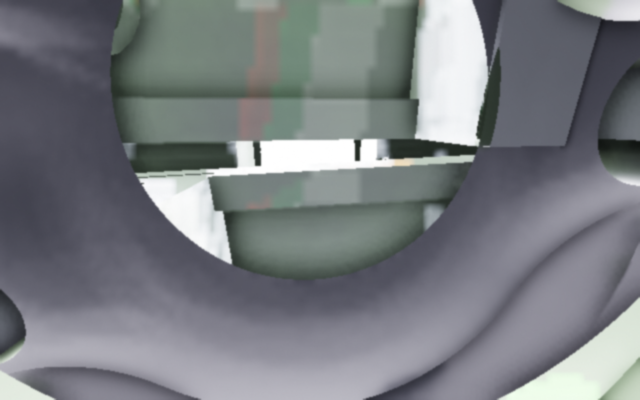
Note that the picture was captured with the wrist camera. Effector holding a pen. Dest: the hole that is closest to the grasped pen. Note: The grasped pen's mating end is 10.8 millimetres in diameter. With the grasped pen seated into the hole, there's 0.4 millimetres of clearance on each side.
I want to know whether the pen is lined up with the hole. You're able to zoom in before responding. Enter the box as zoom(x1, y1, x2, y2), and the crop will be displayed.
zoom(260, 90, 360, 190)
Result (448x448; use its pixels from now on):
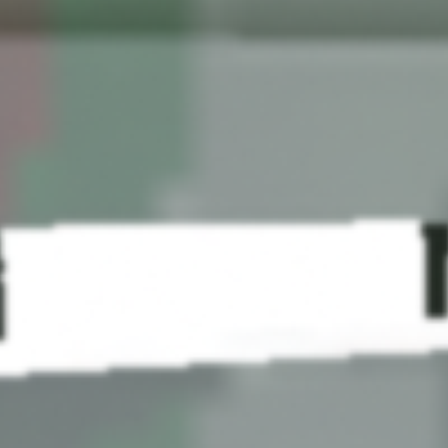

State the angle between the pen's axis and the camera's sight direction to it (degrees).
51 degrees

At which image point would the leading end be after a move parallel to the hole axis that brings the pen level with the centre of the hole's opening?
(202, 206)

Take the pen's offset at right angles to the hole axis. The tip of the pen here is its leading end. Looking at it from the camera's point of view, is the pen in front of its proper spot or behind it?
front

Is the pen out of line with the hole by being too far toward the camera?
Yes

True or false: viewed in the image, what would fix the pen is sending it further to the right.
True

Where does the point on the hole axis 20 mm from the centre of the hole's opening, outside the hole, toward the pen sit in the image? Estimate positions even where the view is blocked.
(285, 341)

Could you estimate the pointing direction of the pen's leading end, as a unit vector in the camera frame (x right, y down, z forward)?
[-0.07, -0.90, 0.42]

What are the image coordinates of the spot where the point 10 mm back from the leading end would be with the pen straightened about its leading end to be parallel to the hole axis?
(205, 286)

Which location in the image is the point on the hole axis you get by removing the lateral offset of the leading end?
(276, 249)

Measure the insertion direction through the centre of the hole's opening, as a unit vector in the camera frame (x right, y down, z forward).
[-0.06, -0.83, 0.56]

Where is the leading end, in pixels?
(203, 228)

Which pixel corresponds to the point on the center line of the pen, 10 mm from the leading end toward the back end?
(206, 294)

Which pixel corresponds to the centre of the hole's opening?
(274, 227)

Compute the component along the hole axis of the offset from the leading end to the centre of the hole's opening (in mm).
4 mm
